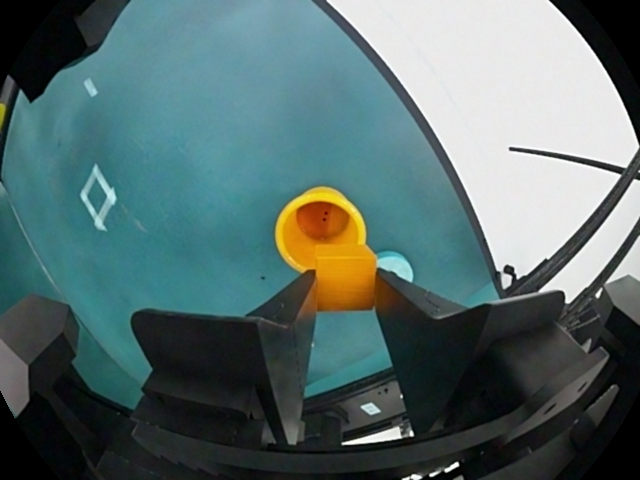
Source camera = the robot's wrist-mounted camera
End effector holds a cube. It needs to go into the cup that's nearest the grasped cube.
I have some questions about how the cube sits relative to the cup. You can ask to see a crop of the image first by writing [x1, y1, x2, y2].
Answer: [270, 170, 460, 360]
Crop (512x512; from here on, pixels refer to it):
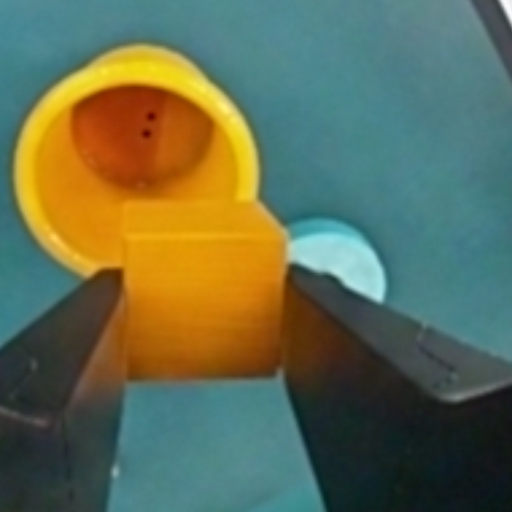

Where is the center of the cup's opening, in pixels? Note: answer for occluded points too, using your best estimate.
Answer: x=135, y=184

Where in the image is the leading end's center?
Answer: x=190, y=263

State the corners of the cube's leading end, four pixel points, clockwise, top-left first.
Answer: x=123, y=199, x=258, y=199, x=252, y=322, x=124, y=324

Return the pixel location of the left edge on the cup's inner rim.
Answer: x=32, y=183

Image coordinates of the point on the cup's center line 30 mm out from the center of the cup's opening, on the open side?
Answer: x=129, y=238

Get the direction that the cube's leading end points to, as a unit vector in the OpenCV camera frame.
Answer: [-0.01, -0.19, 0.98]

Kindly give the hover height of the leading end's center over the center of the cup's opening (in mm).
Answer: 37.5 mm

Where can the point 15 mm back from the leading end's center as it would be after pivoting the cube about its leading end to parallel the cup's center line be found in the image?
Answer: x=193, y=305

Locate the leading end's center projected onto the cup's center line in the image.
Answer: x=127, y=256

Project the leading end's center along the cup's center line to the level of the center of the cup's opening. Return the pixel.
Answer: x=184, y=190

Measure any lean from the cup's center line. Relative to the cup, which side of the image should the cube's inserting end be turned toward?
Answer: Right

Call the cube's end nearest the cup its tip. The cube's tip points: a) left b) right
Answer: a

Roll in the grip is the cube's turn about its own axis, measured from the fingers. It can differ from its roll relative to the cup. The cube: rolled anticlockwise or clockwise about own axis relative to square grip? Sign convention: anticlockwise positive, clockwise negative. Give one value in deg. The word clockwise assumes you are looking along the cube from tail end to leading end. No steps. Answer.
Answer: -1

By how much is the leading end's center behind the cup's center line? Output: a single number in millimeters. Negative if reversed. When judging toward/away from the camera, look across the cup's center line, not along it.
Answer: +1.5

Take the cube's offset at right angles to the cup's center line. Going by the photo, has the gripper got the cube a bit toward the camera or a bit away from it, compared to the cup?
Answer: A bit away from the camera, 1.5 mm.

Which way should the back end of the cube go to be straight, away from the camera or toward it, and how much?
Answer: Away from the camera, 11 degrees.
